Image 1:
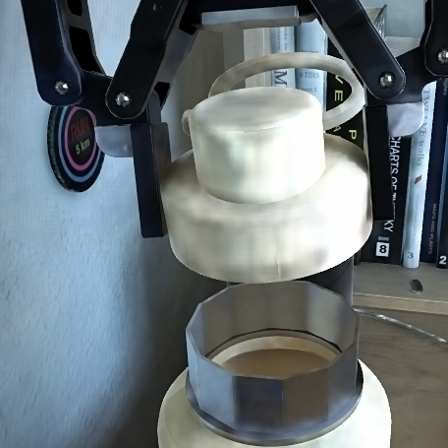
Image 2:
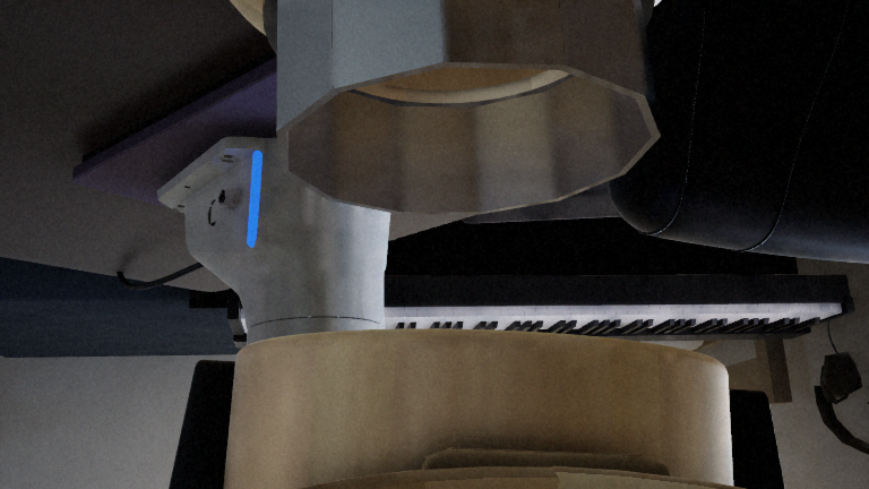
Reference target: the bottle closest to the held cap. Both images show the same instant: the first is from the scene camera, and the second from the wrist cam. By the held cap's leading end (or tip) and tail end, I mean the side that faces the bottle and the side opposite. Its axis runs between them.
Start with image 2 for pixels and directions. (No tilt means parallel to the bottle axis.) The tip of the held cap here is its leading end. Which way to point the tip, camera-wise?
Away from the camera.
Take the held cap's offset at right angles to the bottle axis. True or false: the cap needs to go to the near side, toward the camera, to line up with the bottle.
False
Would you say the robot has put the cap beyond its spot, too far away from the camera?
No
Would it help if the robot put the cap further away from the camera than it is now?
Yes
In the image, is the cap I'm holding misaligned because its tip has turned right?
Yes
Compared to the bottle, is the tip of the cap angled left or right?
Right.
